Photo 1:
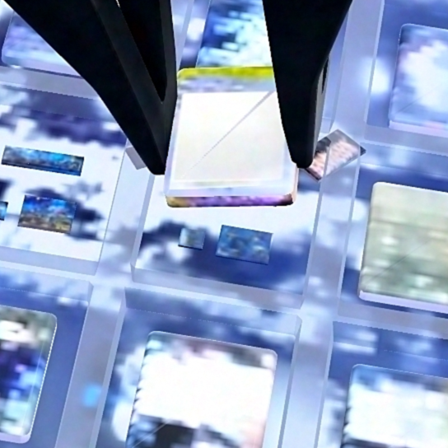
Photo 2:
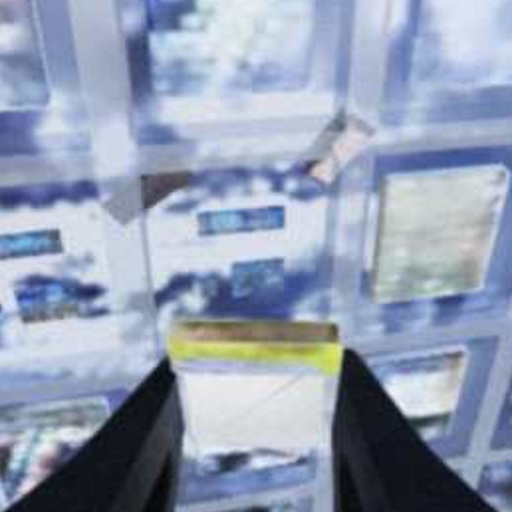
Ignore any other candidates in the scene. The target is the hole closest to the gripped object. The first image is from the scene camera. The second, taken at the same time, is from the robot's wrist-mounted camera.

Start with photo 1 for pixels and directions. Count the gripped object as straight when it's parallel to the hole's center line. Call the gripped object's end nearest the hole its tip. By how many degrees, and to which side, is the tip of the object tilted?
13° to the right

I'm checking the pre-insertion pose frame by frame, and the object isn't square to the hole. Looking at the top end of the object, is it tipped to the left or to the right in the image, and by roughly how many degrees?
To the left, about 13°

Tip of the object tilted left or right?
Right

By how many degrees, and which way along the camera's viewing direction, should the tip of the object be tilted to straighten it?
9° toward the camera

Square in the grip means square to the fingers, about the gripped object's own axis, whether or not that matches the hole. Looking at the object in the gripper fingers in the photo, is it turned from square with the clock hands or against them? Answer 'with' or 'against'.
against

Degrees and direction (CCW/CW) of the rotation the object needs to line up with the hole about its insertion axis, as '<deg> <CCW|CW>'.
3 CW

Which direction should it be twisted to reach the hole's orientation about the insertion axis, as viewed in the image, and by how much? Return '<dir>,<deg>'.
clockwise,3

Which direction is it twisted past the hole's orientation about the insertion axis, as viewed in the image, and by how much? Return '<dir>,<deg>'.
counterclockwise,3

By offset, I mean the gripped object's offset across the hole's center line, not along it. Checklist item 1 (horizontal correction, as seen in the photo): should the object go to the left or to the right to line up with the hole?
Right

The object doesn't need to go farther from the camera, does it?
Yes, it does.
